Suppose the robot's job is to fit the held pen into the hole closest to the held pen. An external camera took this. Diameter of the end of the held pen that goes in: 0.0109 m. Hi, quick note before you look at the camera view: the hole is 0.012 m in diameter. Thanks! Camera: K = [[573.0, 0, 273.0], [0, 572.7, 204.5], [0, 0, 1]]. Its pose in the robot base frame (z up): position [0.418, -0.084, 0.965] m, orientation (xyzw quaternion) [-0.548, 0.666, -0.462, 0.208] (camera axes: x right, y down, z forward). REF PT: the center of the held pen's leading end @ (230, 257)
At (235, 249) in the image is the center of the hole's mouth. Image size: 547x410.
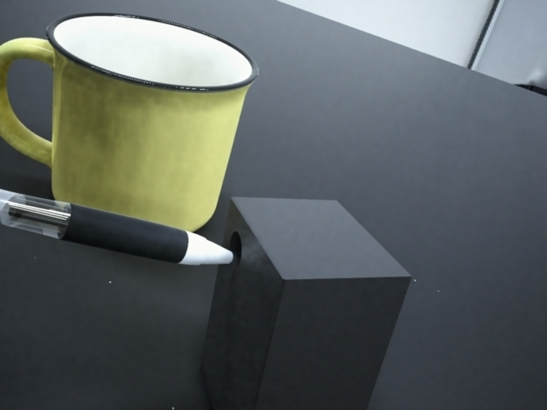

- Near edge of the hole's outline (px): (241, 249)
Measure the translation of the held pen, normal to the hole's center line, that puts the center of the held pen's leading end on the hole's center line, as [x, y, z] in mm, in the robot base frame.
[1.0, 0.0, 2.5]
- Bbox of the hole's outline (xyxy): [229, 231, 241, 268]
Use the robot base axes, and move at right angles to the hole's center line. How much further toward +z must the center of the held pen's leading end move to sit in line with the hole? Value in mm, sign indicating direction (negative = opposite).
2.5
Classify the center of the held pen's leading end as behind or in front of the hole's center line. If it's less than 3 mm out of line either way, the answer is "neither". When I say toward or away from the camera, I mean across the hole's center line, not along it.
neither
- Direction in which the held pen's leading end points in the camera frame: [0.80, 0.24, 0.56]
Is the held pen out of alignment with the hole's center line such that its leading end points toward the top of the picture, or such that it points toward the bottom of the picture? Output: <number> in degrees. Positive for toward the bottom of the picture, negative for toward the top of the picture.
11
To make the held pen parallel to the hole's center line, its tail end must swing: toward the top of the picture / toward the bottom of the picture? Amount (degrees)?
11° down
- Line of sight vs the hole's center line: 71°
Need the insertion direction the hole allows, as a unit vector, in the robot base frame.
[0.00, -1.00, 0.00]
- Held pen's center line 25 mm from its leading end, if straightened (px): (153, 258)
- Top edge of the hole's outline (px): (235, 231)
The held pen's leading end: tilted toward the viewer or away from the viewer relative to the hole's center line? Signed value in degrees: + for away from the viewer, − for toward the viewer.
13
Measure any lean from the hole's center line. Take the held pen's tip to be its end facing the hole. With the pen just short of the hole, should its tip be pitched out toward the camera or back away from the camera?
Out toward the camera
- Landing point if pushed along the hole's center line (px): (234, 257)
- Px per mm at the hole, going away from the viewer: 1.0
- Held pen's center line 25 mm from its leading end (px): (160, 242)
